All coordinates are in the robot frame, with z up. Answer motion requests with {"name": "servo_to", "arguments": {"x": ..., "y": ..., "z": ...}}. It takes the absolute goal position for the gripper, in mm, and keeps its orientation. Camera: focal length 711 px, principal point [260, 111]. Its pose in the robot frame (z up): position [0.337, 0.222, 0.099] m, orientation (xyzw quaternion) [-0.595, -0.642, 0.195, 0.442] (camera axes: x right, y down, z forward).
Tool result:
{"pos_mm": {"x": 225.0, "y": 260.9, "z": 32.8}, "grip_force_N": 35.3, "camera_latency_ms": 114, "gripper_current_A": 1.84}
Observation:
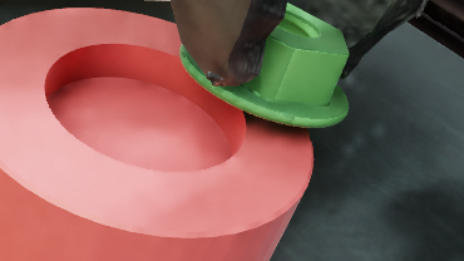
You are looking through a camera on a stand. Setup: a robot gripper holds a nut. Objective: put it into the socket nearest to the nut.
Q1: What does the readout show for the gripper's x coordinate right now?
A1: 225.0
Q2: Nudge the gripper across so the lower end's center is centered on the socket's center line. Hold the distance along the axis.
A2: {"name": "servo_to", "arguments": {"x": 235.7, "y": 239.6, "z": 32.8}}
